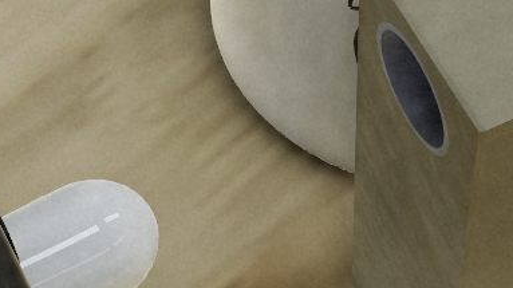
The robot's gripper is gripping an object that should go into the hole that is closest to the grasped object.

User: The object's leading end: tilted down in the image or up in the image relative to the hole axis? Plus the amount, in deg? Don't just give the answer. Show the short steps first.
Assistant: Leading end at [152, 214]
10 mm back along its center line: [68, 253]
If it were straight, that would be at [66, 251]
The difference has a component of 2.1 px down in the image
At about 9.48 px/mm, that's 2.1 / 9.48 = 0.2 mm
Its rear end leans asin(0.2 / 10) = 1° that way, so its leading end points up in the image
Final answer: Up, 1°
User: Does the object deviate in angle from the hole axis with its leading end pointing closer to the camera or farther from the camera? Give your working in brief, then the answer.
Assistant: If it were straight, the object would be seen about 82° from end-on
It's seen about 78° from end-on
Its rear end leans 82 - 78 = 4° closer to the camera, so its leading end points farther from the camera
Final answer: Farther
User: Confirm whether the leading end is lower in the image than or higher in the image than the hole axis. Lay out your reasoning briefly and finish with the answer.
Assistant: Leading end at [152, 214], hole at [411, 89]
Gap along the axis ≈ 31.4 mm
Pushed straight in, it lands at [411, 100]
Its miss has a component of 10.4 px down in the image
Scale that way ≈ 9.15 px/mm
Offset = 10.4 / 9.15 = 1.1 mm
Final answer: Lower
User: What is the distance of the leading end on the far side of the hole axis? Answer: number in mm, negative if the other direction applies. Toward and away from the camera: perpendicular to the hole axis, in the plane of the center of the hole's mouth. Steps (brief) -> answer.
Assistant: Leading end at [152, 214], hole at [411, 89]
Gap along the axis ≈ 31.4 mm
Pushed straight in, it lands at [411, 100]
Its miss has a component of 5.4 px farther from the camera
Scale that way ≈ 2.55 px/mm
Offset = 5.4 / 2.55 = 2.1 mm
Final answer: 2.1
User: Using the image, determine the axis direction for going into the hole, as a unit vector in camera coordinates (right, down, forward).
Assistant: [0.91, -0.38, 0.19]
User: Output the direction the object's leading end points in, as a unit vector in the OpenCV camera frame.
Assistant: [0.89, -0.39, 0.26]
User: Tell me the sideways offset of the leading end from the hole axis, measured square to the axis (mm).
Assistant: 2.4 mm
